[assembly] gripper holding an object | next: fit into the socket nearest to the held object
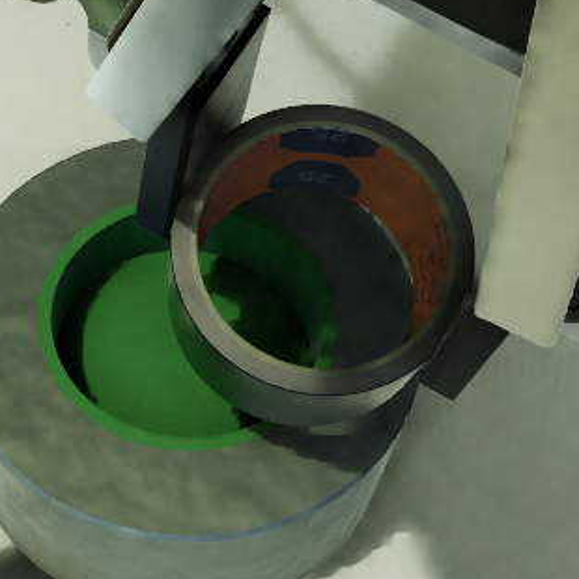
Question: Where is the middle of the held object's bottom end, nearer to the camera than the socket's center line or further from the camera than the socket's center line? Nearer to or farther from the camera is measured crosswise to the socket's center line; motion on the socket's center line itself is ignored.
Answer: nearer
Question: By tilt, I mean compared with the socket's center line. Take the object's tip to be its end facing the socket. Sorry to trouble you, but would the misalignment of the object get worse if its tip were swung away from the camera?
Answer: Yes
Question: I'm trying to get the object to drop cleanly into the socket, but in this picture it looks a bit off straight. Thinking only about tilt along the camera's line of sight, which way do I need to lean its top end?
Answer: Away from the camera
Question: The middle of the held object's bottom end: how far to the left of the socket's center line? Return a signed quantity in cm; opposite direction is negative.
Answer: -1.94
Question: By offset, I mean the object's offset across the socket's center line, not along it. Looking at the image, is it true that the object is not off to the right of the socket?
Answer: No
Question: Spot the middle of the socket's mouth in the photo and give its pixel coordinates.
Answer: [188, 314]
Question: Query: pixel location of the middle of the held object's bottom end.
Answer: [302, 292]
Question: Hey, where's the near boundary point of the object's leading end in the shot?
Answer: [281, 424]
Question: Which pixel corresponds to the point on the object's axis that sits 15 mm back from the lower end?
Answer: [314, 265]
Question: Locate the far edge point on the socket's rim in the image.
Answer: [209, 208]
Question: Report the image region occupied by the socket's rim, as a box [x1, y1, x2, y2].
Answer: [51, 206, 323, 436]
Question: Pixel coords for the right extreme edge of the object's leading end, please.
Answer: [436, 316]
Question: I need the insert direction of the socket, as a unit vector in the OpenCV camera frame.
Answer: [-0.08, 0.54, 0.84]
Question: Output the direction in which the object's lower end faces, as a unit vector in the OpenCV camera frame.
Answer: [-0.06, 0.28, 0.96]
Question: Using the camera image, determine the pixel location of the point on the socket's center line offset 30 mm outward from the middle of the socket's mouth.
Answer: [197, 218]
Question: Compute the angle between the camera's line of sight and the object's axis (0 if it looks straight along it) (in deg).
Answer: 18
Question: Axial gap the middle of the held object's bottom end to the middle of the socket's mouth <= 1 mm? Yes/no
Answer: no
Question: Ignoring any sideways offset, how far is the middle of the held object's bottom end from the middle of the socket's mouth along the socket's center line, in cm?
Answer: 2.10 cm
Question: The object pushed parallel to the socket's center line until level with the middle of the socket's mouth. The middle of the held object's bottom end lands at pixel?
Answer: [287, 354]
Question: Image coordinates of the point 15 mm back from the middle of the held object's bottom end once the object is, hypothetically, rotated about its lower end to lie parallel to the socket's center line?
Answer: [315, 241]
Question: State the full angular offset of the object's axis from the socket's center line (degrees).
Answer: 17
